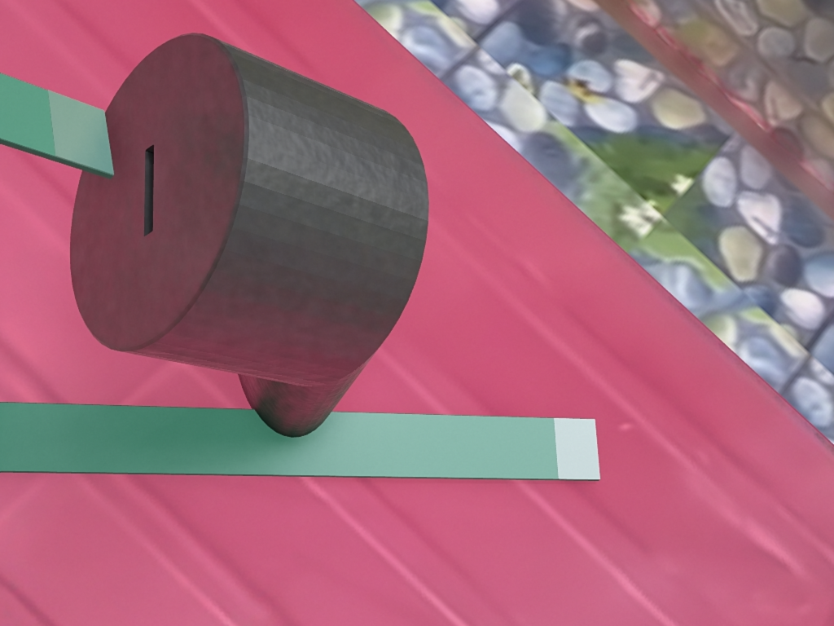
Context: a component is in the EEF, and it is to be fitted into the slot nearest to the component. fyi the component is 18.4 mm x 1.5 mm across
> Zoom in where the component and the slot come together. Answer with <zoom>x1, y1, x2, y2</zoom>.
<zoom>0, 20, 300, 320</zoom>
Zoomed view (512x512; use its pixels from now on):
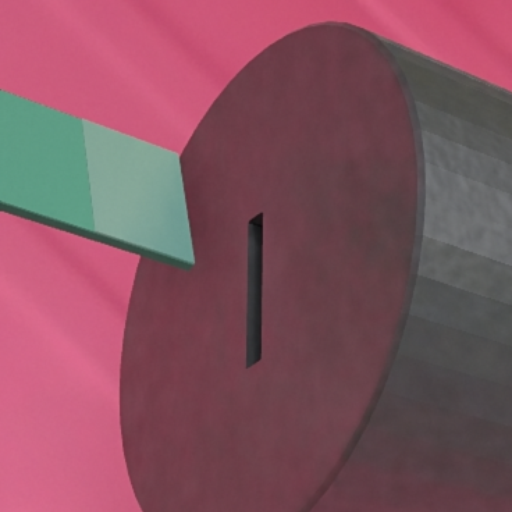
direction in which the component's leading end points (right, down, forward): [0.71, 0.20, 0.68]
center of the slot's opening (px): (254, 289)
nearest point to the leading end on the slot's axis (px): (193, 270)
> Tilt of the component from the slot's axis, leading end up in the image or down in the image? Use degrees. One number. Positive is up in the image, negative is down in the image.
-1
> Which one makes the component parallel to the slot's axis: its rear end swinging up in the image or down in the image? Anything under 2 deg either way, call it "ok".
ok
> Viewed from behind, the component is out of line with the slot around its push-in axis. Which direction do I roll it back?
Clockwise
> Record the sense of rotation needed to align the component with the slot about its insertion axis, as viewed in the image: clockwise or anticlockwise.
clockwise
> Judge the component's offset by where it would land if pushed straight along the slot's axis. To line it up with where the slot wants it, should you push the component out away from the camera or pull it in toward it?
Pull in
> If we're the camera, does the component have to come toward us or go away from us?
toward us
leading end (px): (183, 210)
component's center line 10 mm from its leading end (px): (108, 185)
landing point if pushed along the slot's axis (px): (243, 230)
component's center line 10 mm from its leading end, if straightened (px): (108, 186)
